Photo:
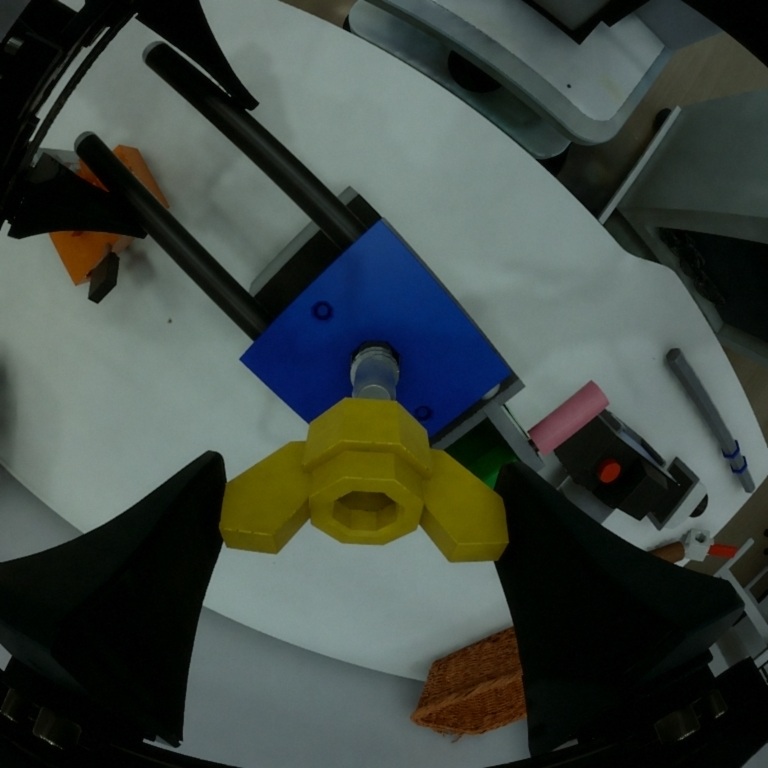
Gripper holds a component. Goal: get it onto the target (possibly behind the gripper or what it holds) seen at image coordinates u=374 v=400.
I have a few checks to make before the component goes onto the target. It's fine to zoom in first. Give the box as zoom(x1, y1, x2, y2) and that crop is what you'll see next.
zoom(260, 310, 510, 560)
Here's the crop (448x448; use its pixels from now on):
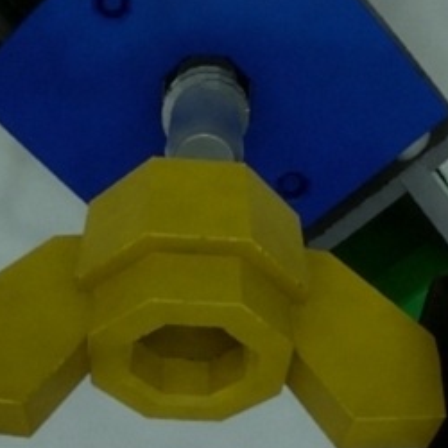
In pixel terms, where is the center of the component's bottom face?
[191, 239]
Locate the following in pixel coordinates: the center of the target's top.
[204, 162]
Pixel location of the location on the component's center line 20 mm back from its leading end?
[189, 331]
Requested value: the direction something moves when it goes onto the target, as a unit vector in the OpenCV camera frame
[-0.01, -0.40, 0.92]
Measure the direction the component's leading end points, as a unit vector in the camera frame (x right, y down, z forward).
[-0.02, -0.55, 0.83]
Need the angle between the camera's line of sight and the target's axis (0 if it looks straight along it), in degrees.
26
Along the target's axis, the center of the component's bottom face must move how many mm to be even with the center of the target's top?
25 mm
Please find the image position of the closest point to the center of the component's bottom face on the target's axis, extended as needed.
[202, 228]
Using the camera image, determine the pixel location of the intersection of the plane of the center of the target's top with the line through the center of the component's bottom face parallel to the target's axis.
[195, 172]
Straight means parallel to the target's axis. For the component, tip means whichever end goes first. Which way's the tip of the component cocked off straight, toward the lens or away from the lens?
Toward
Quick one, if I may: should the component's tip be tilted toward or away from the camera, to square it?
Away
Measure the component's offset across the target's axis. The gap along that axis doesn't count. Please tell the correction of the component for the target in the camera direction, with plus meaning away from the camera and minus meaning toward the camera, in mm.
-2 mm
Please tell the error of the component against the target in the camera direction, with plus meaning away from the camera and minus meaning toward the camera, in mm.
+2 mm
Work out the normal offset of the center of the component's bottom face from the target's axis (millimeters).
3
